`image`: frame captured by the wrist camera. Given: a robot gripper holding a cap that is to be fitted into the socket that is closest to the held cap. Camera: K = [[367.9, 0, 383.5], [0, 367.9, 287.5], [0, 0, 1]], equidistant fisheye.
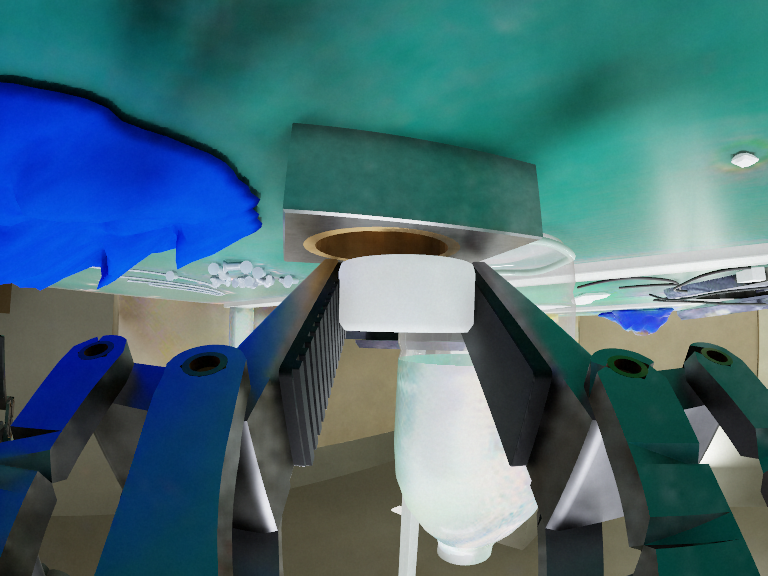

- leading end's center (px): (407, 267)
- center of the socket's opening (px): (381, 248)
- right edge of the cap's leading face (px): (473, 268)
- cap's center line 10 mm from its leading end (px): (406, 304)
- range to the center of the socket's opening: 10.2 cm
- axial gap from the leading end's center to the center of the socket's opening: 5.7 mm
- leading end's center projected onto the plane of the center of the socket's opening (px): (407, 246)

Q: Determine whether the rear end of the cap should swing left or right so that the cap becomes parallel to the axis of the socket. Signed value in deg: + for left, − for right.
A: 0

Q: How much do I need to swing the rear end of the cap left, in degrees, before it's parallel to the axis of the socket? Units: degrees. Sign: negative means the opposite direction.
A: 0

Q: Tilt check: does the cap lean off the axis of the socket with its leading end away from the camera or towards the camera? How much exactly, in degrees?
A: 1° towards

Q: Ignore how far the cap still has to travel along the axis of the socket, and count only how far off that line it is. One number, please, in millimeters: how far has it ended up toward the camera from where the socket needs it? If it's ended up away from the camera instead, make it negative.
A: +3.5 mm

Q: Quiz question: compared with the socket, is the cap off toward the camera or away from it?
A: Toward it

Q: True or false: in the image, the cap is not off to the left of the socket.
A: True

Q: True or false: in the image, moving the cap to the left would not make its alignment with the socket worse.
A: True
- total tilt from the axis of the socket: 1°
